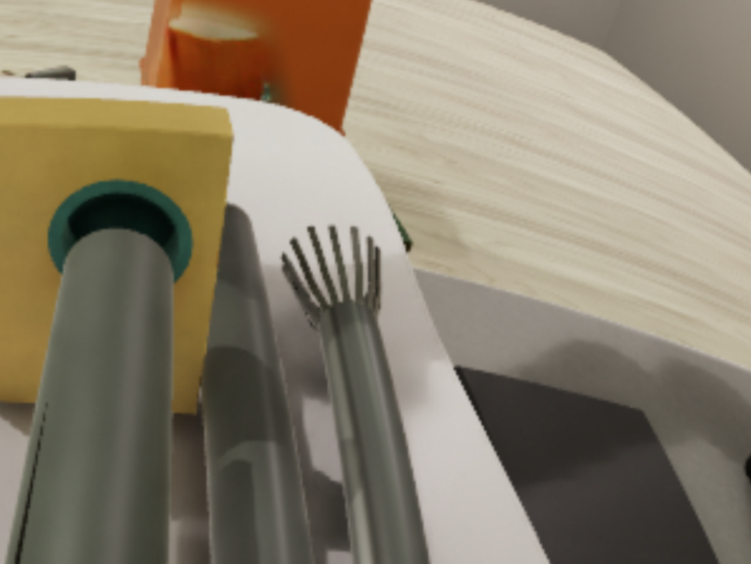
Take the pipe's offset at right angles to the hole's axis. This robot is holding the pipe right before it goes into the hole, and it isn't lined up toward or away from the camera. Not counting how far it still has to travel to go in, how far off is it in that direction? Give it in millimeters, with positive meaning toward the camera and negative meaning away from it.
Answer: +1.6 mm

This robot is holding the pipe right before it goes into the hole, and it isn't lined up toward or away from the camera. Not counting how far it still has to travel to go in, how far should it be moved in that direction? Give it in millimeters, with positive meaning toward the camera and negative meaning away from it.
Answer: -1.6 mm

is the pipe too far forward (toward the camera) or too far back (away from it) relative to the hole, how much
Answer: too far forward, 1.6 mm
